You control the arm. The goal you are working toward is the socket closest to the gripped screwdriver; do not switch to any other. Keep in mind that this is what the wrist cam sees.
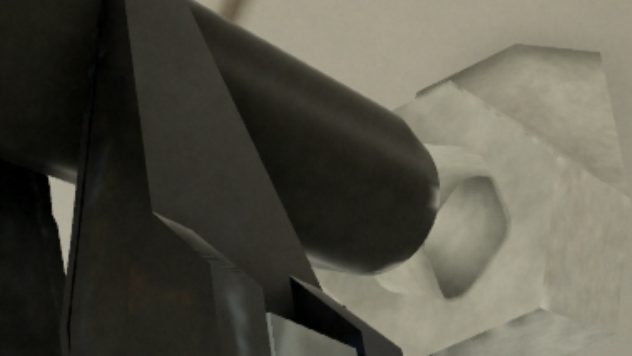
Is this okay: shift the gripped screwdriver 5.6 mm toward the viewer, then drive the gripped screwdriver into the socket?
Not yet. That move goes the wrong way. Swing the gripped screwdriver's tail end 6.2° toward the viewer, pivoting on its leading end. Shift the gripped screwdriver 5.6 mm away from the viewer. Then push it straight in.
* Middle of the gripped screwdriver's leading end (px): (378, 203)
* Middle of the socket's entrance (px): (428, 219)
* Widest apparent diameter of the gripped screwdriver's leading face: 152 px
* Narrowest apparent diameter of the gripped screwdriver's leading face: 126 px
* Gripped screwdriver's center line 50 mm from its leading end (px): (51, 54)
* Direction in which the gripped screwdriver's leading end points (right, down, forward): [0.65, 0.32, 0.69]
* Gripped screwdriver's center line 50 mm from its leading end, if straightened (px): (88, 88)
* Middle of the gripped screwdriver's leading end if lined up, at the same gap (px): (337, 183)
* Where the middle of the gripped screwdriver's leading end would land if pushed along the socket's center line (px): (467, 238)
